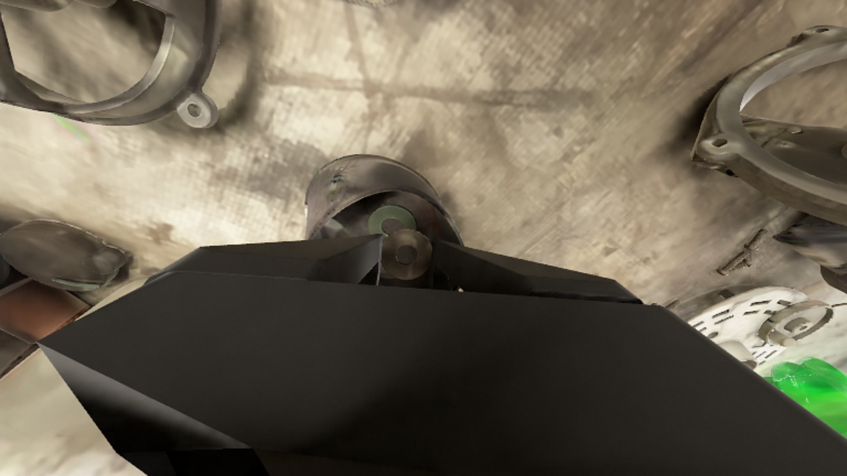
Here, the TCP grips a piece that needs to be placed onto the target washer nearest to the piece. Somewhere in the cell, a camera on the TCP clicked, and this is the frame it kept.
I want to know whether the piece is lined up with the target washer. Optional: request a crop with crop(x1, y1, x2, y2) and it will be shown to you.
crop(330, 160, 490, 320)
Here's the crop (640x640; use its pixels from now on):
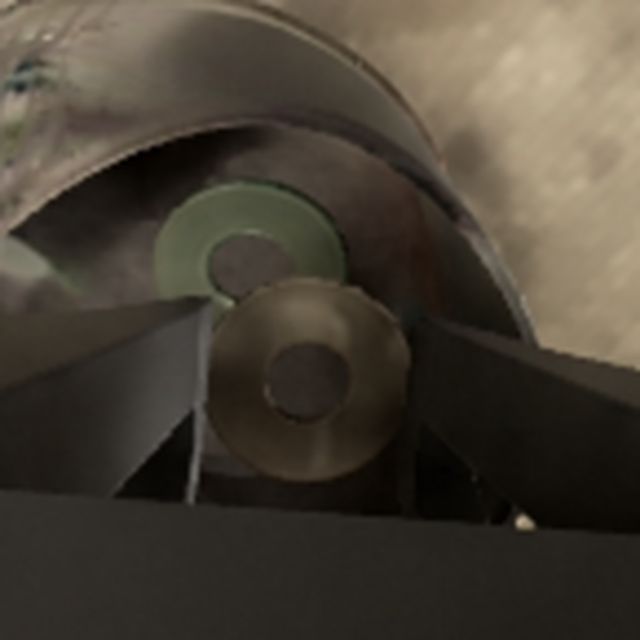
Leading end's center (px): (307, 377)
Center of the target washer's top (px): (252, 271)
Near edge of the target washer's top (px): (253, 182)
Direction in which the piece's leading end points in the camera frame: [-0.08, -0.24, 0.97]
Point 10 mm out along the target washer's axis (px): (249, 312)
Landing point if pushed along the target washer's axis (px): (305, 257)
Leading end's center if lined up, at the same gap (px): (243, 394)
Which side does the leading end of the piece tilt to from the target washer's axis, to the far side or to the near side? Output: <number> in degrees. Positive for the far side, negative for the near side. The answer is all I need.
20
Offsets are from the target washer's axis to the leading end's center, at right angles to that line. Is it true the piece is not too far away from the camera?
Yes
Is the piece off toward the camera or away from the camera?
toward the camera
